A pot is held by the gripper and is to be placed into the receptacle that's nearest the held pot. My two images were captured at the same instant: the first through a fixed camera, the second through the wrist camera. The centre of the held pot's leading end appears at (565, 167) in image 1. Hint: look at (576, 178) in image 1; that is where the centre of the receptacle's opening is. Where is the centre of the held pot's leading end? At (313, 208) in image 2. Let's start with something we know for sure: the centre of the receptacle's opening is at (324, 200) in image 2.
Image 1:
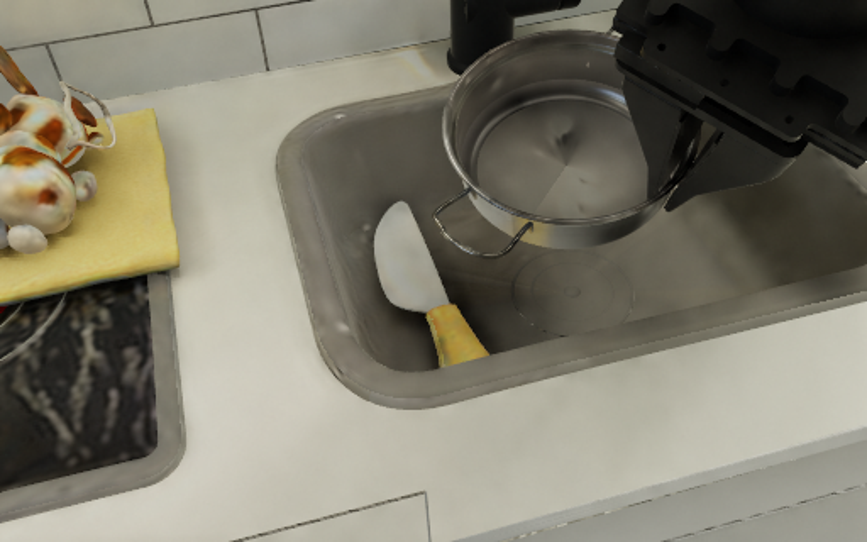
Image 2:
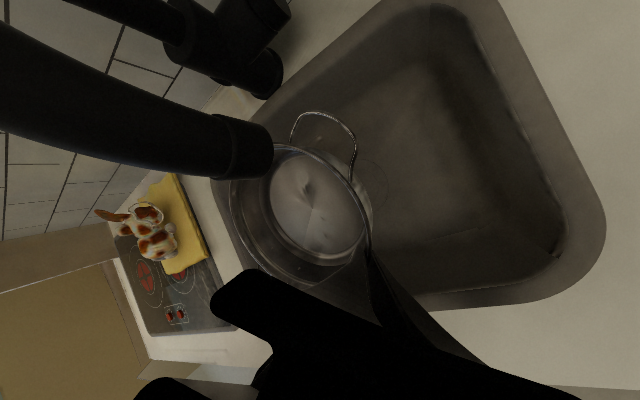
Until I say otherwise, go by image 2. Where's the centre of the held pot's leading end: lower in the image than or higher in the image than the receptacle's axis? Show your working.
Leading end at (313, 208), receptacle at (324, 200)
Gap along the axis ≈ 9.0 mm
Pushed straight in, it lands at (319, 205)
Its miss has a component of 3.5 px down in the image
Scale that way ≈ 1.35 px/mm
Offset = 3.5 / 1.35 = 2.6 mm
Answer: lower

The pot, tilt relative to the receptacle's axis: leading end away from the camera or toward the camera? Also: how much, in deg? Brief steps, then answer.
Leading end at (313, 208)
30 mm back along its center line: (288, 228)
If it were straight, that would be at (286, 218)
The difference has a component of 3.4 px away from the camera
At about 1.31 px/mm, that's 3.4 / 1.31 = 2.6 mm
Its tail end leans asin(2.6 / 30) = 5° that way, so its leading end points toward the camera
Answer: toward, 5°

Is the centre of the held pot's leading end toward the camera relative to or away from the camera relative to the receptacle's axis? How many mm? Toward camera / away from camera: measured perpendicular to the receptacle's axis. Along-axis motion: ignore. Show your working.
Image 2: leading end at (313, 208), receptacle at (324, 200)
Image 1: leading end at (565, 167), receptacle at (576, 178)
Let g be the gap along the axis, d the offset away from image 2's camera, and s the offset downward in image 2
s ≈ 2.6 mm
In image 2 it looks 9.8 mm out along the axis: 0.48 g + 0.88 d - 0.02 s = 9.8
In image 1 it looks 4.0 mm out along the axis: 0.78 g - 0.23 d - 0.58 s = 4.0
Solving: g = 8.9 mm, d = 6.3 mm
Answer: away, 6.3 mm
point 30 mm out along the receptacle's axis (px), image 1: (582, 120)
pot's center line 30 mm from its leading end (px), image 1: (569, 118)
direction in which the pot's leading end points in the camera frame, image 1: [0.08, 0.53, 0.84]
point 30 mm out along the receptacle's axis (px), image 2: (302, 208)
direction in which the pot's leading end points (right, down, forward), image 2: [0.46, -0.37, 0.80]
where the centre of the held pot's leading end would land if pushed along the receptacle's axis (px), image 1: (564, 184)

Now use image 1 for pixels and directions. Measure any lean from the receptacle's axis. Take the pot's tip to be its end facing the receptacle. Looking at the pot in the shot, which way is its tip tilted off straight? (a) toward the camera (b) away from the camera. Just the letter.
b
